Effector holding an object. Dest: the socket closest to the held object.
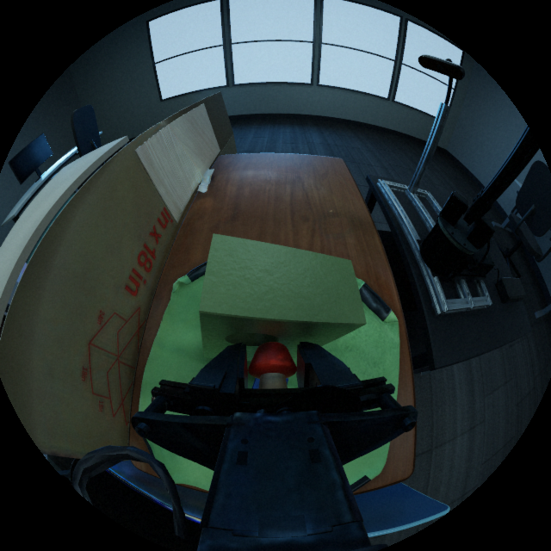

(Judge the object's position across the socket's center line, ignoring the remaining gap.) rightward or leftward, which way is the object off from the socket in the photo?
rightward
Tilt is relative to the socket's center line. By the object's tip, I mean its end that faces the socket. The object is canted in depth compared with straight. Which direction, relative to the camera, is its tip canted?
Away from the camera
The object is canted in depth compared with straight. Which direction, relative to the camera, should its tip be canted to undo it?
Toward the camera
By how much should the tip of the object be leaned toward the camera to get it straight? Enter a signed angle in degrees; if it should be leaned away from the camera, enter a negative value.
15°
